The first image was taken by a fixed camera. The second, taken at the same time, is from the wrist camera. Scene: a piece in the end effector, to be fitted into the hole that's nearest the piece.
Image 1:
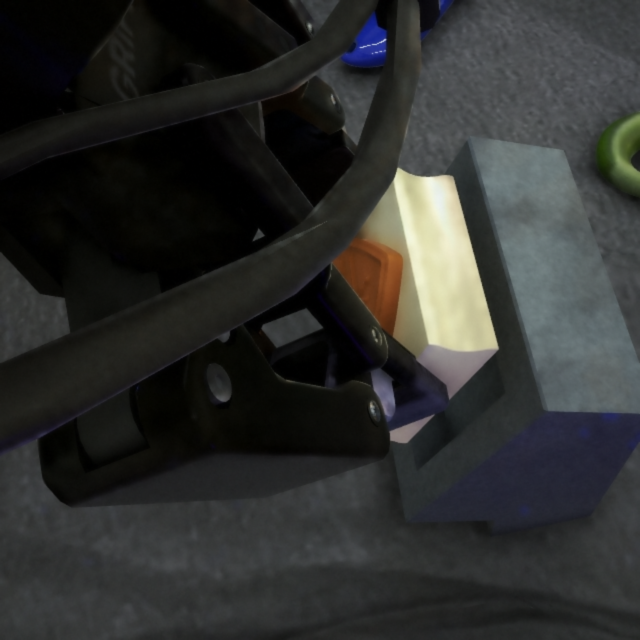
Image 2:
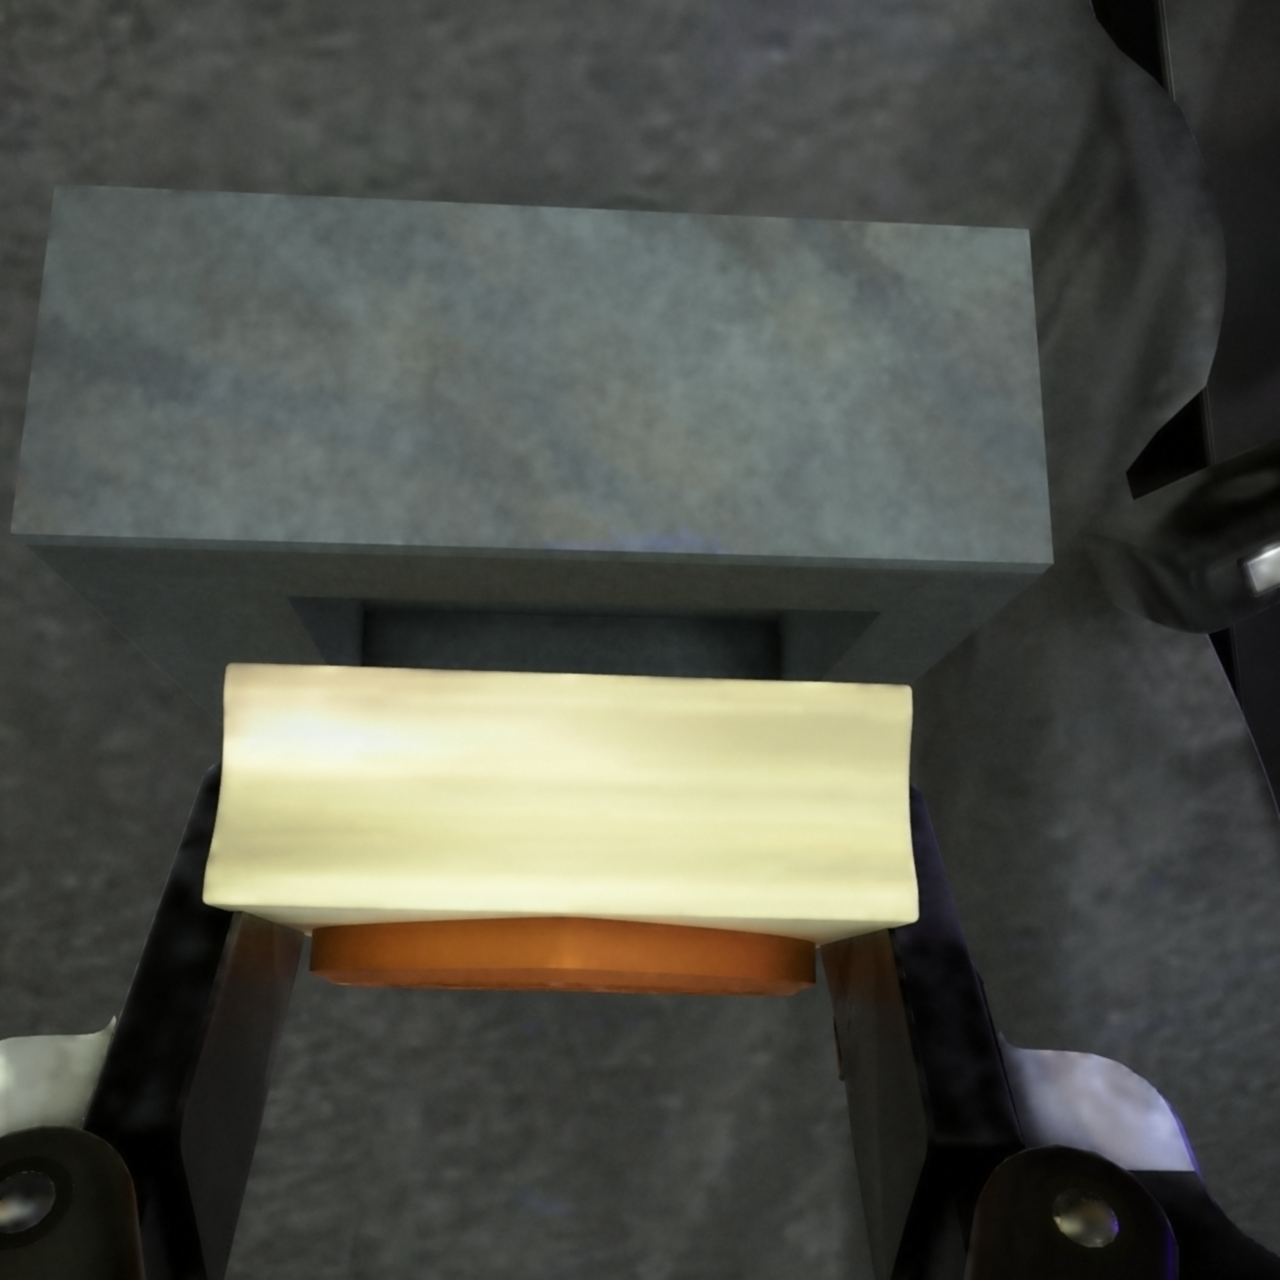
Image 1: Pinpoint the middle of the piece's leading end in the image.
(429,313)
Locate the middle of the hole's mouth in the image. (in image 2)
(579,672)
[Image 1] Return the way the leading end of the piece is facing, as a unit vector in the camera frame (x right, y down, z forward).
[0.94, 0.08, 0.34]
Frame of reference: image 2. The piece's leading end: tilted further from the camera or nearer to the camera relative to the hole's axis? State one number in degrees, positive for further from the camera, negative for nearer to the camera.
0
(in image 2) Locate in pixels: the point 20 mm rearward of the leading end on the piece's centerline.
(563,960)
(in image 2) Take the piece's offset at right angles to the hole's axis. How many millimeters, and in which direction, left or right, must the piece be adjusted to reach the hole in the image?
0.6 mm, right
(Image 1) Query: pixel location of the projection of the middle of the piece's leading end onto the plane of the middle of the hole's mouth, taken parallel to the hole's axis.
(464,315)
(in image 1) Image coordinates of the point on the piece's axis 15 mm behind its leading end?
(377,308)
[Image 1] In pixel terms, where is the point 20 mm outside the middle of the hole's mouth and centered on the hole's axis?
(372,346)
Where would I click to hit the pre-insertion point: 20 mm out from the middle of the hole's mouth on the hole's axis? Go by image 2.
(575,863)
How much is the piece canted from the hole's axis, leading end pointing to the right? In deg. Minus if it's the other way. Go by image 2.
1
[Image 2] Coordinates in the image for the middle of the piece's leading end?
(571,738)
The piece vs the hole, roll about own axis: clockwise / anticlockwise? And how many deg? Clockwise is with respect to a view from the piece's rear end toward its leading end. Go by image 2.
Anticlockwise, 1°
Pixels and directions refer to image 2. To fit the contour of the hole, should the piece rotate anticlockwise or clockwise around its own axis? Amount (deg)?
Clockwise, 1°
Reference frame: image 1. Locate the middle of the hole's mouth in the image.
(437,349)
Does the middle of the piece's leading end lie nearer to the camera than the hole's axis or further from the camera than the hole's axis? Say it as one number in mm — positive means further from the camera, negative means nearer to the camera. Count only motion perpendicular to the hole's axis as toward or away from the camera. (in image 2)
-16.7
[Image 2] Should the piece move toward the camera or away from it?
away
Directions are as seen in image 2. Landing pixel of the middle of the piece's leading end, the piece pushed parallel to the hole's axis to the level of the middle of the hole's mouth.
(573,630)
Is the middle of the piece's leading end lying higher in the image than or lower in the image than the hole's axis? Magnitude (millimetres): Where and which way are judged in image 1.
Higher, 9.6 mm
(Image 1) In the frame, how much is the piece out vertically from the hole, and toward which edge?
9.6 mm, toward the top edge
